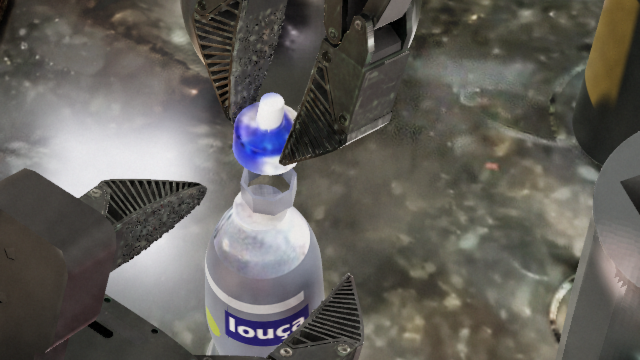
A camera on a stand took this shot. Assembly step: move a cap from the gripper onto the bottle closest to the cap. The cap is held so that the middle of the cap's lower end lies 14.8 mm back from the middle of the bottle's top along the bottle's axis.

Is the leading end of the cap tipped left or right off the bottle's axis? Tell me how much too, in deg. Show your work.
Leading end at (267, 149)
30 mm back along its center line: (272, 102)
If it were straight, that would be at (265, 107)
The difference has a component of 6.9 px right
At about 2.41 px/mm, that's 6.9 / 2.41 = 2.9 mm
Its rear end leans asin(2.9 / 30) = 6° that way, so its leading end points left
=> 6° left
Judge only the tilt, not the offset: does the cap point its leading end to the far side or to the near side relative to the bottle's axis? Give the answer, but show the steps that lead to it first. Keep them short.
If it were straight, the cap would be seen about 35° from end-on
It's seen about 41° from end-on
Its rear end leans 41 - 35 = 6° to the far side, so its leading end points to the near side
=> near side
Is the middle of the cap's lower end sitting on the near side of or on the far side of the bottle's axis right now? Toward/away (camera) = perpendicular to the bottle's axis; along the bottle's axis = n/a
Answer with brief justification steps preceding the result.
Leading end at (267, 149), bottle at (268, 178)
Gap along the axis ≈ 14.8 mm
Pushed straight on, it lands at (268, 168)
Its miss has a component of 9.4 px to the far side
Scale that way ≈ 1.89 px/mm
Offset = 9.4 / 1.89 = 5.0 mm
=> far side
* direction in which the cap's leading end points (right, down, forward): [-0.09, 0.63, 0.77]
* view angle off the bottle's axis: 34°
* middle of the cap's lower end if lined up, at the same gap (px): (267, 158)
